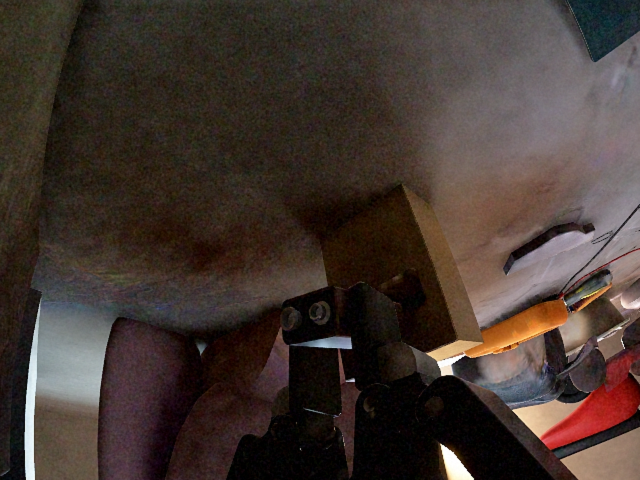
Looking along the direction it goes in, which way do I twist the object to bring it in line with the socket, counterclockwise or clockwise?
Twist it 9.4° counterclockwise.
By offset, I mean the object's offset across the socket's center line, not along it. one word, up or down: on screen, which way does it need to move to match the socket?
up
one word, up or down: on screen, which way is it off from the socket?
down
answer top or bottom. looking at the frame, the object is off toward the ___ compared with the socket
bottom
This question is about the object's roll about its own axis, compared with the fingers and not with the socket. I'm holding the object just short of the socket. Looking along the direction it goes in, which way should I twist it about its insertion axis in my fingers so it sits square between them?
Counterclockwise
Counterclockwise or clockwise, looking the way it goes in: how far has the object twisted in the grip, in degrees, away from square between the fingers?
clockwise, 12.2 degrees
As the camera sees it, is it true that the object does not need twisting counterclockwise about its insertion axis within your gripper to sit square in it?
No
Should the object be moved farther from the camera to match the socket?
No
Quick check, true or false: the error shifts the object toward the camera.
False
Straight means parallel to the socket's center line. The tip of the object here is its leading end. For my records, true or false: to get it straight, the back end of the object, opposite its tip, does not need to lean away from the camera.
False
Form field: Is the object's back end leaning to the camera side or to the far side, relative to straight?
The back end leans 3.9° to the camera side.
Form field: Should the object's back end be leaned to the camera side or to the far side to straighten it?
The back end should be leaned 3.9° to the far side.
